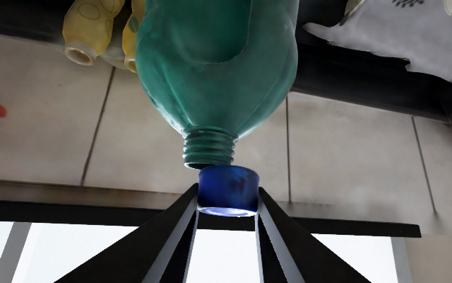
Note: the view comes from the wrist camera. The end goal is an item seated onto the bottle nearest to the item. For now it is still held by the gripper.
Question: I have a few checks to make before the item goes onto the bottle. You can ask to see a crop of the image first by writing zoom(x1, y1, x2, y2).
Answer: zoom(160, 110, 300, 250)
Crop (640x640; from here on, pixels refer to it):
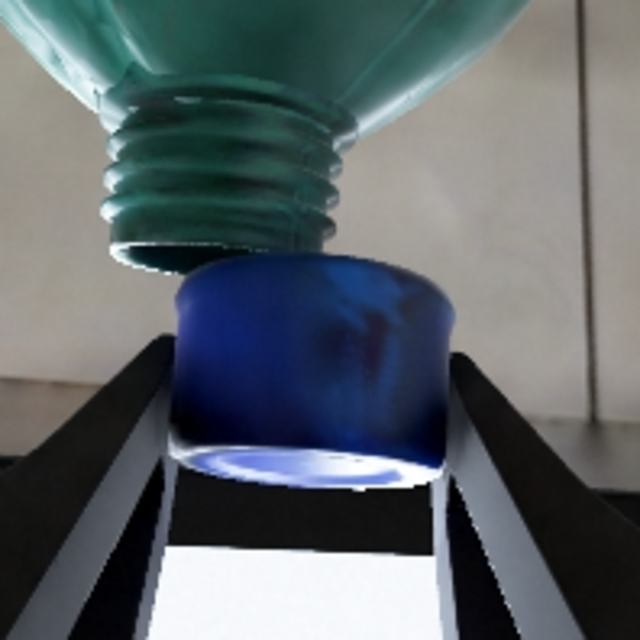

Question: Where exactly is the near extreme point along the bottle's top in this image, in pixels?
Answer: [210, 242]

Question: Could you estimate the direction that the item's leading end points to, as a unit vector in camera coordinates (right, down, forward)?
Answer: [0.06, -0.88, 0.46]

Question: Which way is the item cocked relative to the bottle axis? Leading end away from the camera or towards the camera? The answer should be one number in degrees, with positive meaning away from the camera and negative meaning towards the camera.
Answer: +10

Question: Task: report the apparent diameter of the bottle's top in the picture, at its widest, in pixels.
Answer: 214 px

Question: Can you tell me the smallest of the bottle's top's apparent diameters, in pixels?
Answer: 36 px

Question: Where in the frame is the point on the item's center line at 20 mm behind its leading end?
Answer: [305, 467]

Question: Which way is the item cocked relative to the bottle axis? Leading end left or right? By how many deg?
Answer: 0 degrees

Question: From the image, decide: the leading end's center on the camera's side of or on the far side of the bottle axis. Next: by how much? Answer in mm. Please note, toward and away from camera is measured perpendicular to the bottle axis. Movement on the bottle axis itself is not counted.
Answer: Unclear from this view: somewhere between 10 mm to the camera's side and 1 mm to the far side. A closer look or another angle would help.

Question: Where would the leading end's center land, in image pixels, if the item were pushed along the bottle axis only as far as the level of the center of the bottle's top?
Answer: [317, 269]

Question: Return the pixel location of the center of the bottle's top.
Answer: [215, 263]

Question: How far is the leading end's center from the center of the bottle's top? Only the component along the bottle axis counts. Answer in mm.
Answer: 4 mm

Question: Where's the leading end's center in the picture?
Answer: [315, 300]
